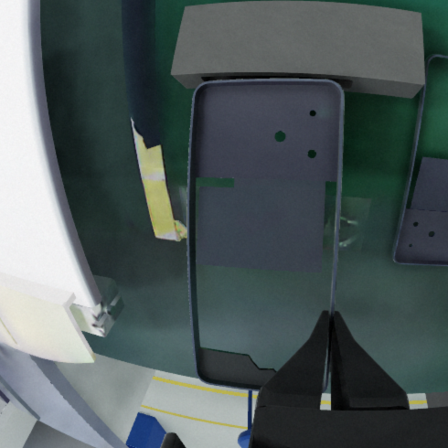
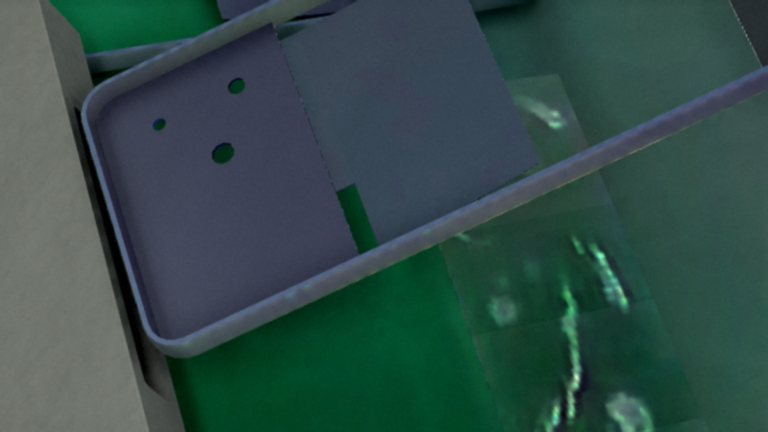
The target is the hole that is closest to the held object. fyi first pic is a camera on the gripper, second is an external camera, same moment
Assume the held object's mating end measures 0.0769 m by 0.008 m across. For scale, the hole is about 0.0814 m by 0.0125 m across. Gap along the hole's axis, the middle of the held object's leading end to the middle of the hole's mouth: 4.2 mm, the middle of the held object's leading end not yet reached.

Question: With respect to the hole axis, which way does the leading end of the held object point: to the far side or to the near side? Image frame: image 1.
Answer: Near side

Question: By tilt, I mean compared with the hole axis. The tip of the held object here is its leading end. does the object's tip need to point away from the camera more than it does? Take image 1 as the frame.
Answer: yes

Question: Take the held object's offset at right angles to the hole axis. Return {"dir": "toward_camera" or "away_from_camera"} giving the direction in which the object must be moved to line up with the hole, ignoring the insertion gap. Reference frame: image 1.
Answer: {"dir": "away_from_camera"}

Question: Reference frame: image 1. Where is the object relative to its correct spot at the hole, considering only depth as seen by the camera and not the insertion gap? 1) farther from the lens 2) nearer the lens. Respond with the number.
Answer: 2

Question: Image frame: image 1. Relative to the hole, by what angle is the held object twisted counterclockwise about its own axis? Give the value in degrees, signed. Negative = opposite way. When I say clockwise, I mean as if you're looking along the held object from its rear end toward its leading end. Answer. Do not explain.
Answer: 1

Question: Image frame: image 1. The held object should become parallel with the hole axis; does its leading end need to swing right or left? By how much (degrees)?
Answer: 2 degrees right
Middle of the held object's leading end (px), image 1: (267, 80)
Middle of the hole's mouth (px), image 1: (275, 80)
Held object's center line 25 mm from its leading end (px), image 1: (264, 127)
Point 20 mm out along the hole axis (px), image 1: (272, 115)
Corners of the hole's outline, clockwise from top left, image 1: (200, 76), (353, 80), (350, 88), (207, 84)
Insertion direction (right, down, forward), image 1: [0.07, -1.00, -0.03]
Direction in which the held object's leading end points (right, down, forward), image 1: [0.04, -1.00, -0.08]
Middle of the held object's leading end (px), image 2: (116, 228)
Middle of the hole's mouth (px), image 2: (119, 248)
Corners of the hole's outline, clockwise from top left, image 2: (72, 103), (97, 128), (170, 404), (144, 382)
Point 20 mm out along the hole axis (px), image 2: (194, 212)
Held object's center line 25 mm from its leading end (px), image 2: (213, 181)
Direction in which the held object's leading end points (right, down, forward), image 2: [-0.90, 0.43, 0.12]
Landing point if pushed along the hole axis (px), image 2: (100, 236)
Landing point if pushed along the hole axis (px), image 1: (268, 72)

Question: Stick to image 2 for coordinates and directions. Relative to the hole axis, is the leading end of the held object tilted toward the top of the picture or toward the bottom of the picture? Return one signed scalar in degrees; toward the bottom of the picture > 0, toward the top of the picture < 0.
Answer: 0
